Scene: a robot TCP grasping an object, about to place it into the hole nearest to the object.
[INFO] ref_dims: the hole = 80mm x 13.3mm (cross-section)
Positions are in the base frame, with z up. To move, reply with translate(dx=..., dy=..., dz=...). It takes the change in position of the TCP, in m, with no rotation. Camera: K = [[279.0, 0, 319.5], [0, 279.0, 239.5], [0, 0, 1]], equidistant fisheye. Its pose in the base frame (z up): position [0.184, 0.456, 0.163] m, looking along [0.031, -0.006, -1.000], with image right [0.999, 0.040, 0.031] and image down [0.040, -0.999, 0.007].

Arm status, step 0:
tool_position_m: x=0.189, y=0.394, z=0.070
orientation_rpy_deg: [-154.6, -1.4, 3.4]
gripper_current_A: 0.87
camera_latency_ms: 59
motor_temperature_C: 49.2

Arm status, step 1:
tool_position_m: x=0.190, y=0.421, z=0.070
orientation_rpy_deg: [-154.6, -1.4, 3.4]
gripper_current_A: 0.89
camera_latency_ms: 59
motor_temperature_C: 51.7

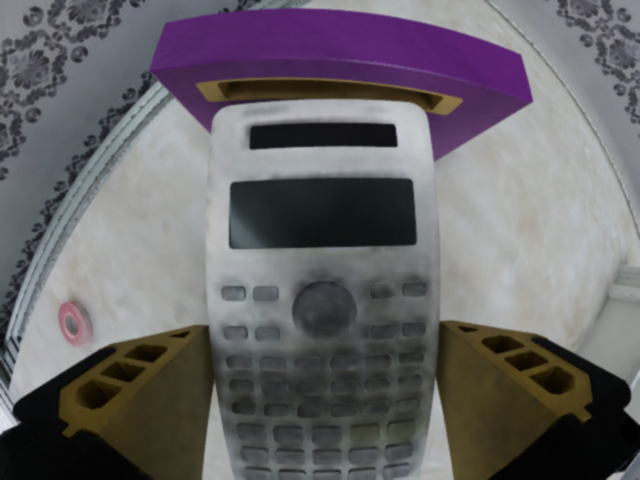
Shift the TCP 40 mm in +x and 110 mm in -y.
translate(dx=0.040, dy=-0.110, dz=0.000)
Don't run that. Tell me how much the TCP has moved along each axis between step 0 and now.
x=0.001, y=0.027, z=0.000
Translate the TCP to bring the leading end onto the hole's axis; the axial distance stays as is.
translate(dx=0.004, dy=0.000, dz=0.007)
